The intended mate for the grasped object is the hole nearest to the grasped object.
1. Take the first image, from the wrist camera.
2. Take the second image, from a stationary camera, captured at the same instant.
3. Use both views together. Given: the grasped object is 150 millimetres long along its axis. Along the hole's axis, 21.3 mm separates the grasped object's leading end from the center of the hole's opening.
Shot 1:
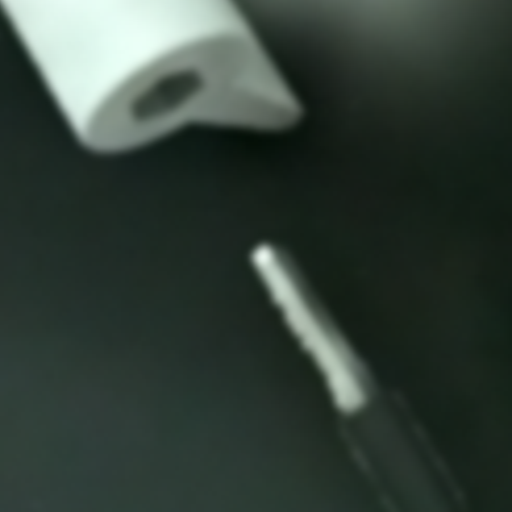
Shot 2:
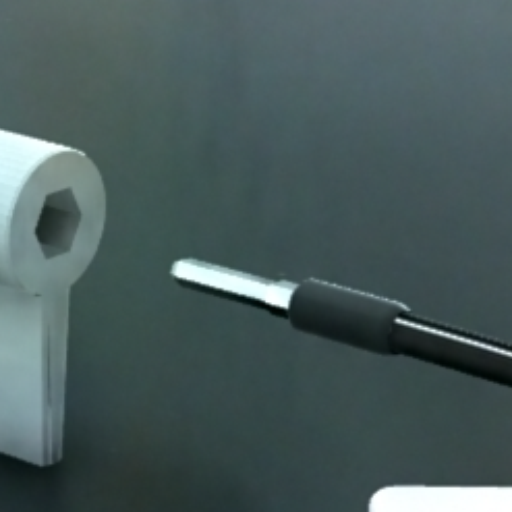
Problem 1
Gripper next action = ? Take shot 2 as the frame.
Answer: It's lined up and straight, so push it straight in.
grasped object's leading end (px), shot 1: (265, 250)
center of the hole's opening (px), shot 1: (168, 94)
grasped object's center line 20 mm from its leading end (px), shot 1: (360, 404)
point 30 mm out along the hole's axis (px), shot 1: (303, 314)
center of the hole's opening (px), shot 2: (58, 223)
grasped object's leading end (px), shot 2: (177, 270)
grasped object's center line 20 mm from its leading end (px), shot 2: (298, 304)
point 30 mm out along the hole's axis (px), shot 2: (231, 271)
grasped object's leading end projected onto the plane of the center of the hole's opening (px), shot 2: (55, 236)
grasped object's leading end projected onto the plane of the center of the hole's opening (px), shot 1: (172, 99)
